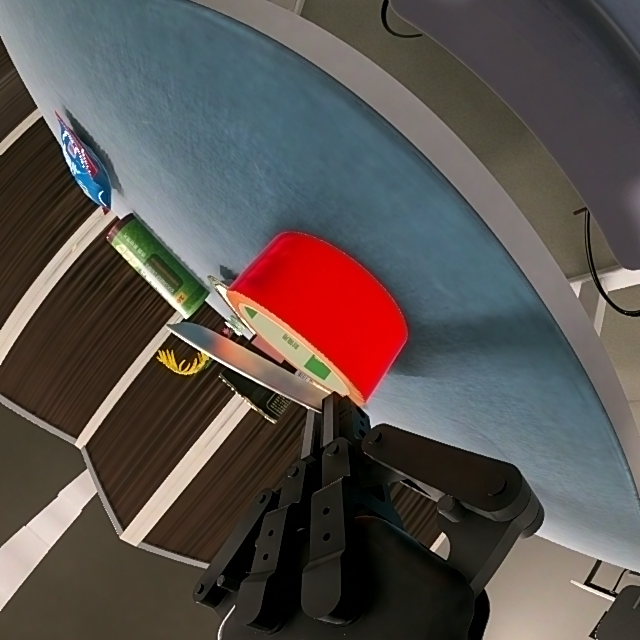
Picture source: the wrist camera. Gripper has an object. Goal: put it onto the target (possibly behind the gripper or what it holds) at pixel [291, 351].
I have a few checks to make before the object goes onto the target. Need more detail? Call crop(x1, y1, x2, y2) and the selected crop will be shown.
crop(150, 200, 470, 520)
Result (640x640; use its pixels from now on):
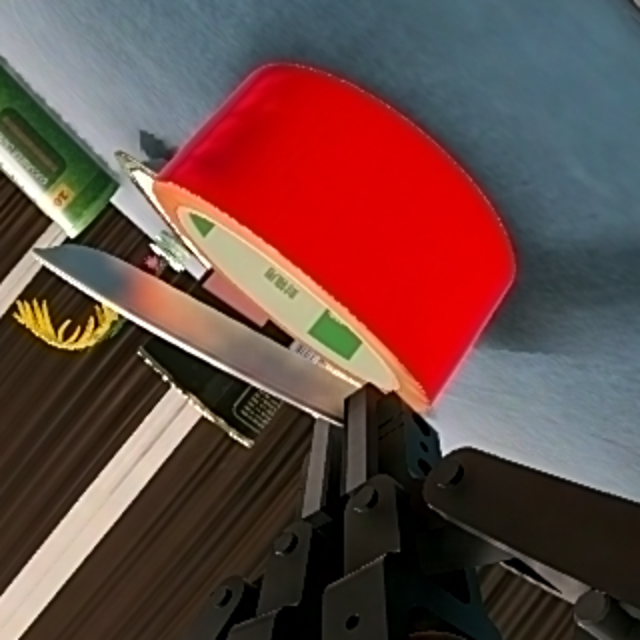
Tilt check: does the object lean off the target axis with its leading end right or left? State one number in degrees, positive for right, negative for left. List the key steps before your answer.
Leading end at (242, 329)
10 mm back along its center line: (228, 356)
If it were straight, that would be at (223, 352)
The difference has a component of 6.2 px right
At about 3.08 px/mm, that's 6.2 / 3.08 = 2.0 mm
Its rear end leans asin(2.0 / 10) = 12° that way, so its leading end points left
Answer: -12
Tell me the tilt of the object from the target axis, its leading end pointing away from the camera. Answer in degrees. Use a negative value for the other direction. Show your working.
If it were straight, the object would be seen about 86° from end-on
It's seen about 89° from end-on
Its rear end leans 89 - 86 = 3° away from the camera, so its leading end points towards the camera
Answer: -3
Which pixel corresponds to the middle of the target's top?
(283, 303)
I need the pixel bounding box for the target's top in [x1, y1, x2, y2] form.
[150, 180, 429, 411]
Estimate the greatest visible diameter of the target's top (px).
356
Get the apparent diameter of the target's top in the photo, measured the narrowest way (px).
57
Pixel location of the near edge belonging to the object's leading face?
(246, 324)
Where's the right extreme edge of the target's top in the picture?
(418, 412)
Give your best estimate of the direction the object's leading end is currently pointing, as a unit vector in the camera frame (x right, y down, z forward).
[0.45, -0.86, 0.22]
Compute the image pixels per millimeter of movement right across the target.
3.5
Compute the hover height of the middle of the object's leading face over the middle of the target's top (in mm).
10.9
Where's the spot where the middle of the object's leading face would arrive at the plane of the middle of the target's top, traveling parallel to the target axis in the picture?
(263, 303)
